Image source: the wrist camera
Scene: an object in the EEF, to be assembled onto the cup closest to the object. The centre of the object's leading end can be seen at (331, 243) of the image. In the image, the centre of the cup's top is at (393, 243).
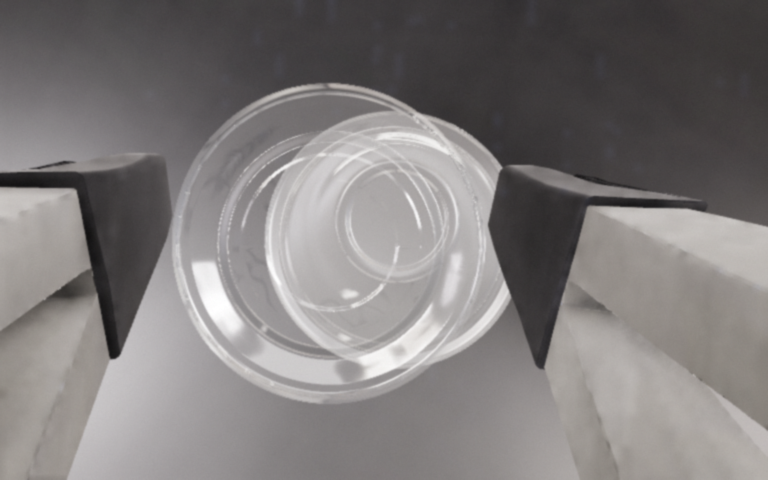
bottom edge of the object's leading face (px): (333, 403)
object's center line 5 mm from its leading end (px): (331, 243)
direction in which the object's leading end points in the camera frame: [-0.08, 0.00, 1.00]
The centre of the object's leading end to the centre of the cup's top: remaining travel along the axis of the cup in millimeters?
Can't tell exactly from nearly end-on: roughly 8 to 21 mm. A look from the side would help.
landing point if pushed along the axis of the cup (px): (338, 233)
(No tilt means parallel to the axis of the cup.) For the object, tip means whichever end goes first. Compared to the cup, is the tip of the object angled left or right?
Left.
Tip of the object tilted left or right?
Left
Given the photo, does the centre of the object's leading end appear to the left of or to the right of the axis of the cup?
left
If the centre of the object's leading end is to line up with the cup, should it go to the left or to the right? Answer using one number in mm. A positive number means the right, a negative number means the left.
9.2
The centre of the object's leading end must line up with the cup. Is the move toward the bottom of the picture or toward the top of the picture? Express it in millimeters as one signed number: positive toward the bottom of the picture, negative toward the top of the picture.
1.8
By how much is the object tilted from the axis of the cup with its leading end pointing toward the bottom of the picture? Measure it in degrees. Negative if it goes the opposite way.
8
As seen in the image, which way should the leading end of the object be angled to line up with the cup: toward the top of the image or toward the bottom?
top
